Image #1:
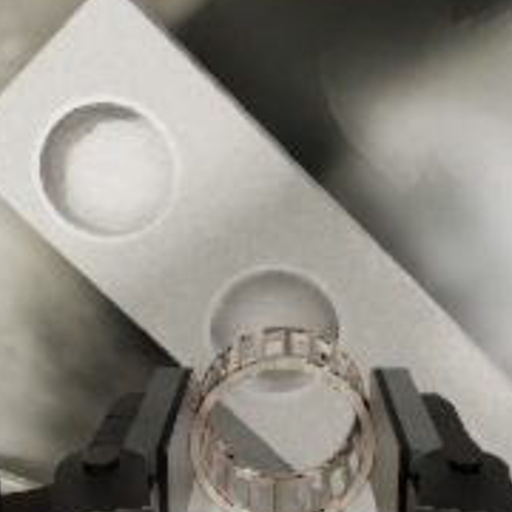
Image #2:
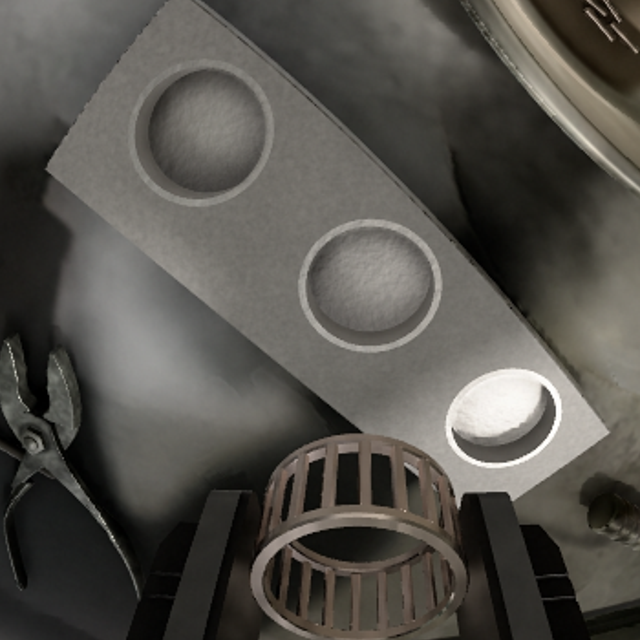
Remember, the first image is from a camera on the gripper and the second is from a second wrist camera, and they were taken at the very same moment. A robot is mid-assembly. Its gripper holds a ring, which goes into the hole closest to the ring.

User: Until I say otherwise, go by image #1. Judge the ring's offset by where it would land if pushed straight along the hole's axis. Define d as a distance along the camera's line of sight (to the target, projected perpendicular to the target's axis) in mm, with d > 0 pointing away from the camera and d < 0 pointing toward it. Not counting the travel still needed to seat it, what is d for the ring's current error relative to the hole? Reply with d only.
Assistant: -11
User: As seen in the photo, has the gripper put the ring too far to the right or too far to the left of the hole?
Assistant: It has put it too far to the right.
